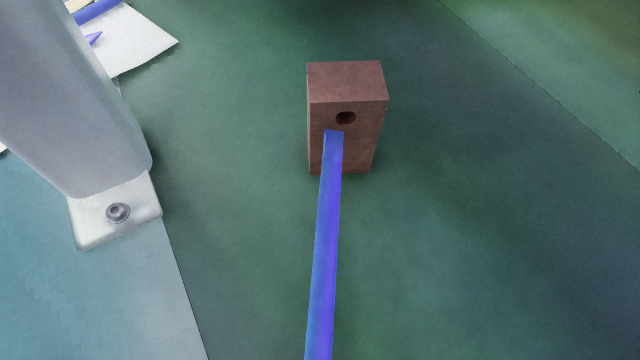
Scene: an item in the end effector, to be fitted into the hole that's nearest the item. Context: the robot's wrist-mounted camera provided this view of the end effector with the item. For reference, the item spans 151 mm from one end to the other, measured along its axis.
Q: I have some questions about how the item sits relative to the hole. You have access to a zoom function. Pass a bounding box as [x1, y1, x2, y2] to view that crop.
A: [280, 90, 380, 190]
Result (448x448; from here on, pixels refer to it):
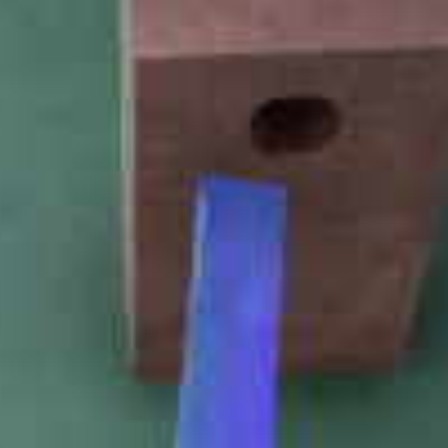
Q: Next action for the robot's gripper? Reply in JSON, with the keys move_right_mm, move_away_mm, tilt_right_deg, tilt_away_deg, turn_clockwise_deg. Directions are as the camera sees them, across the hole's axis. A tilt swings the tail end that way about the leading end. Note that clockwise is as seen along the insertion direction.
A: {"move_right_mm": 5.8, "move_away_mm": 1.0, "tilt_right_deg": 8, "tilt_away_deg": 2, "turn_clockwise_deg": 0}
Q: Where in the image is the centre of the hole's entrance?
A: (294, 125)
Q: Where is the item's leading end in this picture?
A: (242, 182)
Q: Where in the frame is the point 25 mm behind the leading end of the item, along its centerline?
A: (227, 399)
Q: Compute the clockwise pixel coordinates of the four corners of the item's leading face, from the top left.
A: (201, 171), (285, 185), (283, 193), (199, 179)
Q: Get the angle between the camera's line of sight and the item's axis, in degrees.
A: 50°
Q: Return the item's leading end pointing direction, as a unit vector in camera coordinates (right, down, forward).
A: [0.08, -0.85, 0.52]
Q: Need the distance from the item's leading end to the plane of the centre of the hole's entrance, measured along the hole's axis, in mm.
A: 7.0 mm
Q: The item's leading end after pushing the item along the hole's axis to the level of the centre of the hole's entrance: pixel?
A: (236, 127)
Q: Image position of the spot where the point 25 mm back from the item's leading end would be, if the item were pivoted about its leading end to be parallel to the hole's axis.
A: (269, 401)
